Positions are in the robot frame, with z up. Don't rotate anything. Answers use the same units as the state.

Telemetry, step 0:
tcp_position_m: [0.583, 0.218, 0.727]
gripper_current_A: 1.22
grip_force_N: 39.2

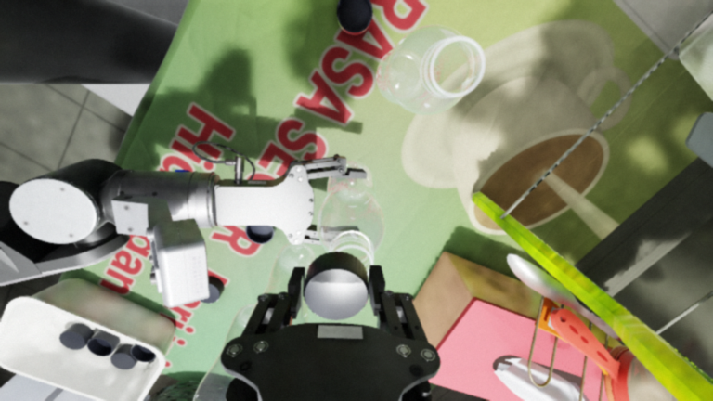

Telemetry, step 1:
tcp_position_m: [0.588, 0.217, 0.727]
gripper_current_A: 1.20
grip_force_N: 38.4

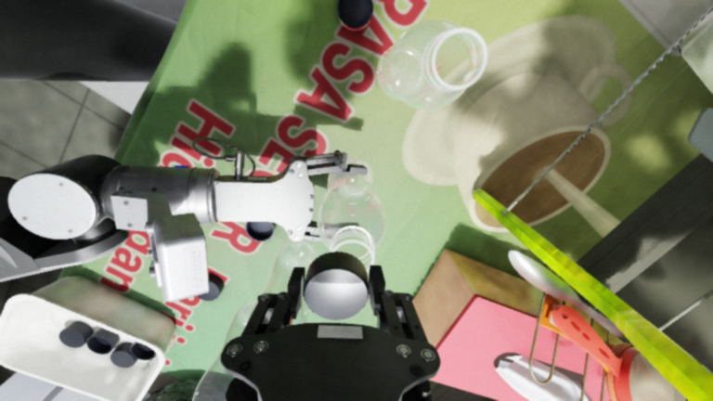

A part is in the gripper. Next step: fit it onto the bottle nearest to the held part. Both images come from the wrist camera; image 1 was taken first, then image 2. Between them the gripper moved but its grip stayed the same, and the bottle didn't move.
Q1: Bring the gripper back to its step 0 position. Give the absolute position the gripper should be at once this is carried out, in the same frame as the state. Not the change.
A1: [0.583, 0.218, 0.727]

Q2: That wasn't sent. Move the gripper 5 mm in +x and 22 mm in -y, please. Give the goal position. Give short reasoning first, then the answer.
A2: Now at [0.588, 0.217, 0.727]
Move by [0.005, -0.022, 0.000]
x: 0.588 + 0.005 = 0.593
y: 0.217 - 0.022 = 0.195
z: 0.727 + 0.000 = 0.727
So: [0.593, 0.195, 0.727]

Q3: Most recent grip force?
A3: 38.4 N
